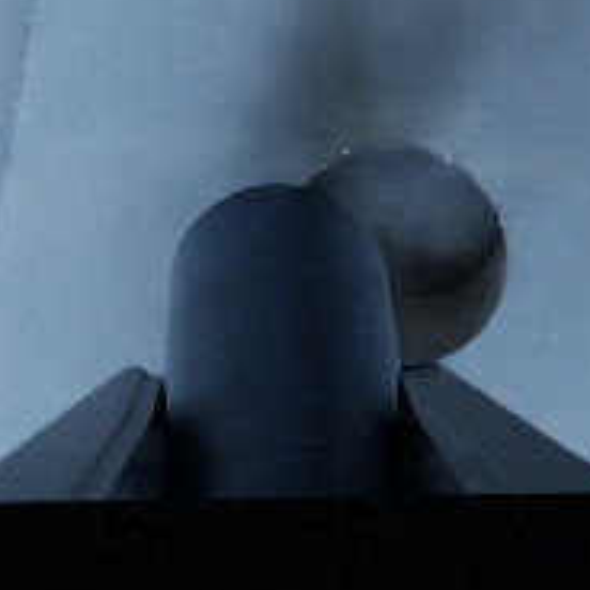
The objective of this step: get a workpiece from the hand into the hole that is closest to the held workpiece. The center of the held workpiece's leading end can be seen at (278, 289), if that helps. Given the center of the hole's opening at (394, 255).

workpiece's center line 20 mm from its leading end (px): (282, 408)
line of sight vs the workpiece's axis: 22 degrees
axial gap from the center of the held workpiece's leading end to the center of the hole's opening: 11.7 mm
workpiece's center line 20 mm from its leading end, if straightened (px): (244, 403)
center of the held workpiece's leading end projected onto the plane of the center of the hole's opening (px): (295, 232)
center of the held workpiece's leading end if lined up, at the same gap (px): (384, 313)
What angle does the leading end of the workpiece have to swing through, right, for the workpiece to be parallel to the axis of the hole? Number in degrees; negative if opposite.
7
